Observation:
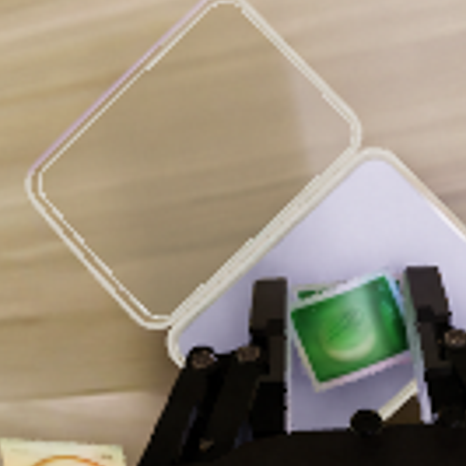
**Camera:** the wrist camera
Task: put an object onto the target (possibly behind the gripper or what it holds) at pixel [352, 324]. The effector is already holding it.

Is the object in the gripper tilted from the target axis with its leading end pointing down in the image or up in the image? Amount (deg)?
Can't tell exactly from this view: somewhere between 3° up and 27° down. I'd look again from closer, or from another side.

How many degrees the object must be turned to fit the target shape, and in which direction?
15° clockwise

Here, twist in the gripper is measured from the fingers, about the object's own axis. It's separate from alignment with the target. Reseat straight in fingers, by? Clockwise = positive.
+18°

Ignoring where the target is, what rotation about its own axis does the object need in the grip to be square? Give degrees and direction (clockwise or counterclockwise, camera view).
18° clockwise

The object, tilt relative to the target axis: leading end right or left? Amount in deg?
Hard to tell from this view: probably between 4° left and 26° right. I'd look again from closer, or from another side.
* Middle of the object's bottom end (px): (351, 329)

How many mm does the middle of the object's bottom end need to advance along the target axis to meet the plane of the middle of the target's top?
Can't tell exactly from nearly end-on: about 0 to 15 mm. A side view would settle it.
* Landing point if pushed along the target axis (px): (351, 325)
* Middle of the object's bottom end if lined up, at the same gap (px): (353, 328)
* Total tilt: 1°
